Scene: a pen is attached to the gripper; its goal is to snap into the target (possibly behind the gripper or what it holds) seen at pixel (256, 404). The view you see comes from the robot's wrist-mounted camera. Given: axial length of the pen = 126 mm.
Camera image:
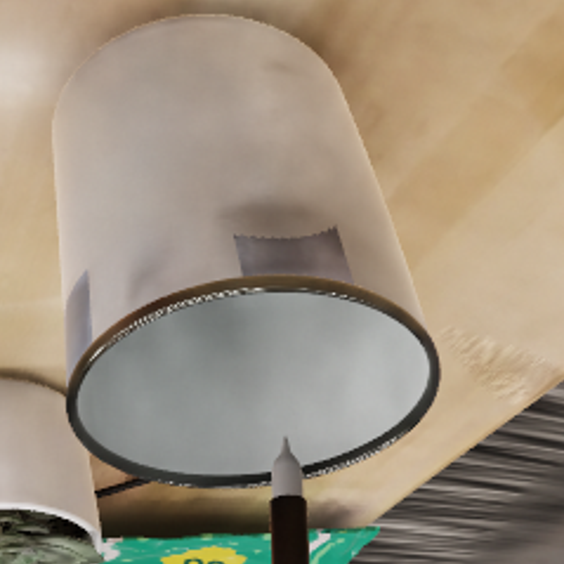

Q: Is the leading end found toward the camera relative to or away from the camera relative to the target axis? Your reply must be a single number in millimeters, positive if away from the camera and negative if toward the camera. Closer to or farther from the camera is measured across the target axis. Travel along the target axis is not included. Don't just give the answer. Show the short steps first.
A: Leading end at (285, 436), target at (256, 404)
Gap along the axis ≈ 3.6 mm
Pushed straight in, it lands at (282, 421)
Its miss has a component of 20.3 px away from the camera
Scale that way ≈ 2.57 px/mm
Offset = 20.3 / 2.57 = 7.9 mm
Answer: 7.9
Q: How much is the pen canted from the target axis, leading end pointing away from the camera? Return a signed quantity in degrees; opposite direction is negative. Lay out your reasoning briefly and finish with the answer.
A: If it were straight, the pen would be seen about 60° from end-on
It's seen about 61° from end-on
Its rear end leans 61 - 60 = 1° away from the camera, so its leading end points toward the camera
Answer: -1
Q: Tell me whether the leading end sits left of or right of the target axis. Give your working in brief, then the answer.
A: Leading end at (285, 436), target at (256, 404)
Gap along the axis ≈ 3.6 mm
Pushed straight in, it lands at (282, 421)
Its miss has a component of 22.4 px right
Scale that way ≈ 4.98 px/mm
Offset = 22.4 / 4.98 = 4.5 mm
Answer: right
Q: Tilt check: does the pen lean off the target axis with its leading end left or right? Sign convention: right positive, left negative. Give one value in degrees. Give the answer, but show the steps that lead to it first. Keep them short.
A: Leading end at (285, 436)
20 mm back along its center line: (289, 525)
If it were straight, that would be at (300, 523)
The difference has a component of 11.0 px left
At about 5.11 px/mm, that's 11.0 / 5.11 = 2.2 mm
Its rear end leans asin(2.2 / 20) = 6° that way, so its leading end points right
Answer: 6
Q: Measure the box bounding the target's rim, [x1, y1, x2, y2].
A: [76, 292, 431, 487]
